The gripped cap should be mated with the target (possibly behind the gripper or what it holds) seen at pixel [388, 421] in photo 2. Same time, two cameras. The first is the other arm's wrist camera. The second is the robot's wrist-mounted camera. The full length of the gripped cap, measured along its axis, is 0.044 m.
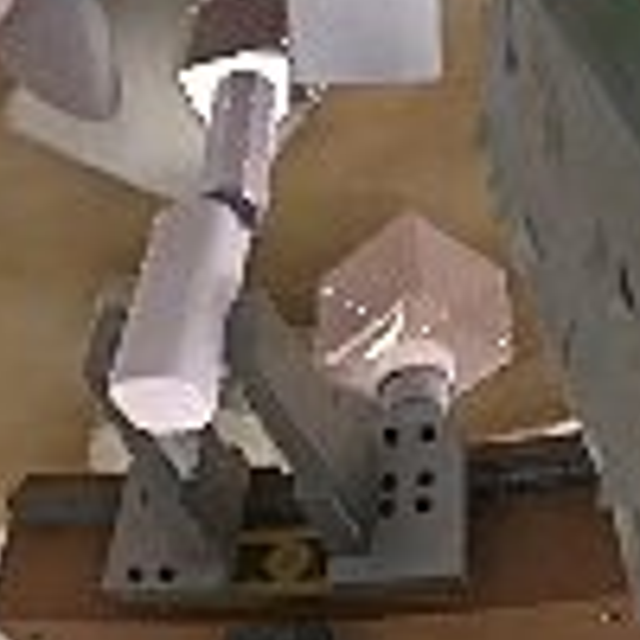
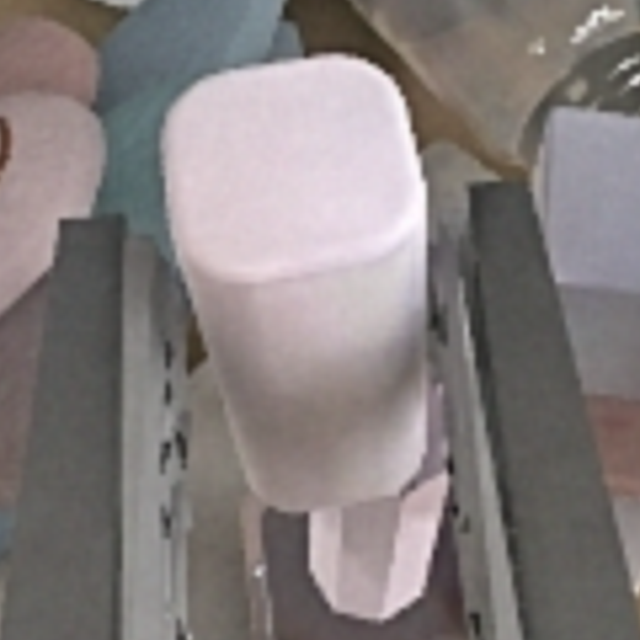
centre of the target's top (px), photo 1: (229, 213)
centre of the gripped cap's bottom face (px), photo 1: (202, 230)
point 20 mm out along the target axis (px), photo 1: (220, 285)
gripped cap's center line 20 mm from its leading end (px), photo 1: (184, 305)
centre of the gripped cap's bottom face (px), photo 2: (329, 418)
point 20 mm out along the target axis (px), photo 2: (400, 321)
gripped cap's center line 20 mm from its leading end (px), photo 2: (314, 319)
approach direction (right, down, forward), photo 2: [-0.07, 0.62, 0.78]
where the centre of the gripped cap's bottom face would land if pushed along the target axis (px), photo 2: (329, 431)
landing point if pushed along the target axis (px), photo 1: (204, 220)
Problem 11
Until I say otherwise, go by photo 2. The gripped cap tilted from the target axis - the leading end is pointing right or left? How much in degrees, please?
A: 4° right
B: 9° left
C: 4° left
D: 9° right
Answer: A
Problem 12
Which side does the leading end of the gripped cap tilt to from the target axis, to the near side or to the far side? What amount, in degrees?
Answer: 1° to the far side
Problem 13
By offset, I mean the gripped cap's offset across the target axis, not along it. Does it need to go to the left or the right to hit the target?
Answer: right
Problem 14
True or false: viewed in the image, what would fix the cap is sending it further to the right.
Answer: True
